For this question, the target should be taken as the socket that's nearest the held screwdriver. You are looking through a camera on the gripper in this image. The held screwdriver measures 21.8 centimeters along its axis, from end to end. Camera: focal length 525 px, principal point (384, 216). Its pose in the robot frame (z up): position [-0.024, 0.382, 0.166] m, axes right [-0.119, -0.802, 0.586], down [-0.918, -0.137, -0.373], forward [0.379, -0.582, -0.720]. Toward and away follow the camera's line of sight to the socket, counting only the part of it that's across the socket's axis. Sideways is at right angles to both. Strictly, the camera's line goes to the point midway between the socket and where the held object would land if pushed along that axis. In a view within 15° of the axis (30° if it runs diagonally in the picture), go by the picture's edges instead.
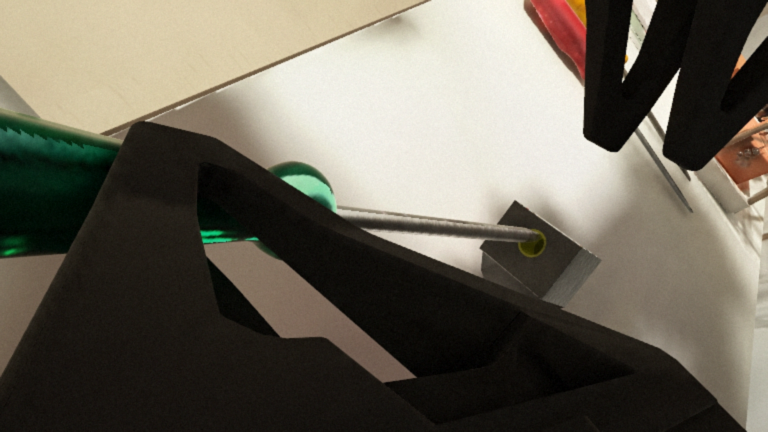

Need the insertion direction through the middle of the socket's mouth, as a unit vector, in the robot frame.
[0.00, -0.95, -0.30]

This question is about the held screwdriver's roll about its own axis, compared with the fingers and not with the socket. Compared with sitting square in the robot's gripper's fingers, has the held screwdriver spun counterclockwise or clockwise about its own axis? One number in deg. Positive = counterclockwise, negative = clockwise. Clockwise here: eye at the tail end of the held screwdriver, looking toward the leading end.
19

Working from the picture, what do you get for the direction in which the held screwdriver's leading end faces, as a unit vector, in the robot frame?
[0.15, -0.97, -0.21]

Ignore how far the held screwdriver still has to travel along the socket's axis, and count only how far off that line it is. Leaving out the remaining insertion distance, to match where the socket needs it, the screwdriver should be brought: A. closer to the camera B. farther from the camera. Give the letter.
B

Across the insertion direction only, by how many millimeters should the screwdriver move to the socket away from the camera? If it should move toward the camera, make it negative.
+2 mm

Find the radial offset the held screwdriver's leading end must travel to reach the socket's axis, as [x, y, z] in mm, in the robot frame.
[-1.3, 1.2, -3.8]

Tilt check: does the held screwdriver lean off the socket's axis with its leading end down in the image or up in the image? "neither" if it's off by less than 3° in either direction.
up

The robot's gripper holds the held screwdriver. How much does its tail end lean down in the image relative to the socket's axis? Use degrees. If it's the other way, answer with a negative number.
10
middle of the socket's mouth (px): (532, 243)
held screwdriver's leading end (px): (540, 236)
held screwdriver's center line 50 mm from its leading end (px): (477, 230)
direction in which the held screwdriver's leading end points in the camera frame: [0.63, 0.07, 0.77]
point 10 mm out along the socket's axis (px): (522, 237)
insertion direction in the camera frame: [0.59, 0.24, 0.77]
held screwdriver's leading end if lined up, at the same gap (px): (531, 242)
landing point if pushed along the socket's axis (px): (540, 237)
